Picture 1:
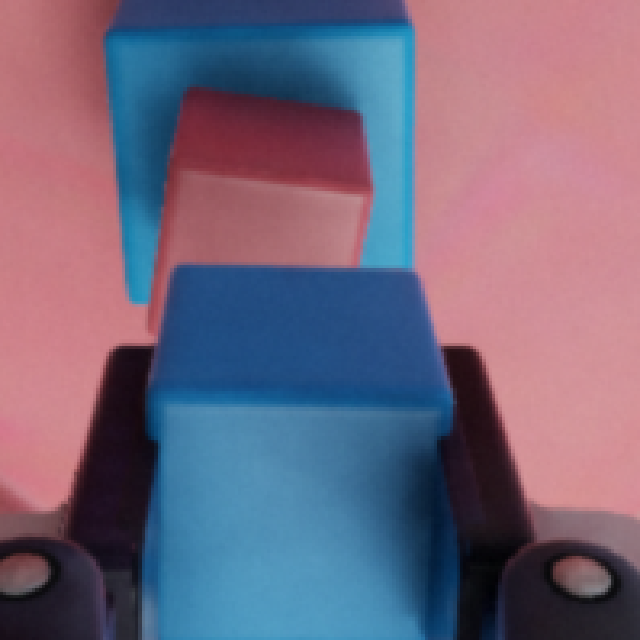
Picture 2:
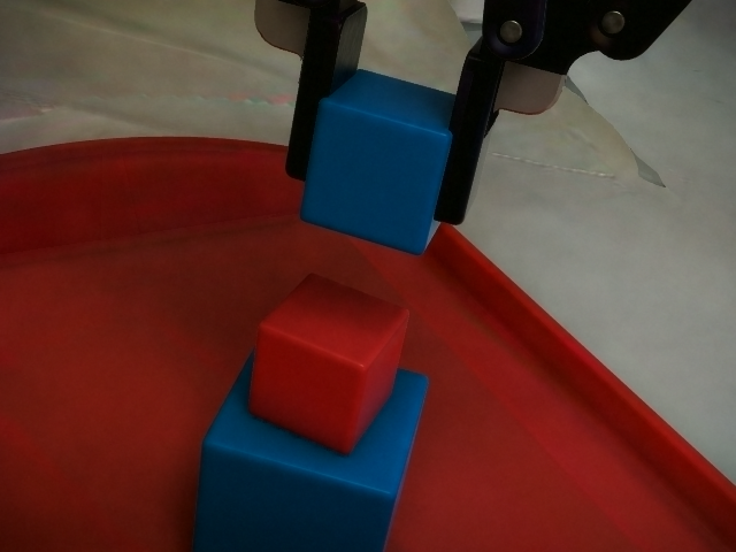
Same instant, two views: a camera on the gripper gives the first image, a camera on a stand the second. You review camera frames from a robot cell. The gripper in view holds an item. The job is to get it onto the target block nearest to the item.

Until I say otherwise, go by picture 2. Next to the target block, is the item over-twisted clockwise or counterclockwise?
counterclockwise

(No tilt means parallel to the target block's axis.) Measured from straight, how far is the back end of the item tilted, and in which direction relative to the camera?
5°, away from the camera

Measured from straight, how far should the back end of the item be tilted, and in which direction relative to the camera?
5°, toward the camera

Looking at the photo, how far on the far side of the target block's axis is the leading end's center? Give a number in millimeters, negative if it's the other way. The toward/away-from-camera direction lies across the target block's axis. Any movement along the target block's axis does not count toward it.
1.0

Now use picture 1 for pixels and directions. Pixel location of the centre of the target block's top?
(257, 266)

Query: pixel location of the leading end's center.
(291, 374)

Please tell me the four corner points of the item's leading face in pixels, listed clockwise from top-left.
(170, 258), (421, 264), (405, 483), (167, 480)

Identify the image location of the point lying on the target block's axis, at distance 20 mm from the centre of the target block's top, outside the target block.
(254, 345)

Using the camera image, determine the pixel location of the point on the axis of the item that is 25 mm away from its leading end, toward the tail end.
(294, 502)

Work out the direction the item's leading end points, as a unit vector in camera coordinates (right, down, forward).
[-0.04, -0.27, 0.96]

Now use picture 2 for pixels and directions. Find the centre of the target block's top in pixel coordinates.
(336, 315)

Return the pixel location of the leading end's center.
(375, 217)

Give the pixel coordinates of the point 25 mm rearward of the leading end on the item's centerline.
(397, 116)

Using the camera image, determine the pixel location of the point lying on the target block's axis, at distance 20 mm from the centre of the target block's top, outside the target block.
(348, 247)

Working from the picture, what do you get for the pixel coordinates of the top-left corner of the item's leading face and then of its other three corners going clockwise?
(335, 179), (448, 212), (421, 259), (296, 222)

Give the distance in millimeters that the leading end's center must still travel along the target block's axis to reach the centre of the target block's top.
28.9 mm

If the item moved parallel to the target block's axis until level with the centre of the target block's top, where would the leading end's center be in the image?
(356, 316)

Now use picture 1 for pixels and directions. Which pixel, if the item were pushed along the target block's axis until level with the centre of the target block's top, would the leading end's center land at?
(290, 254)
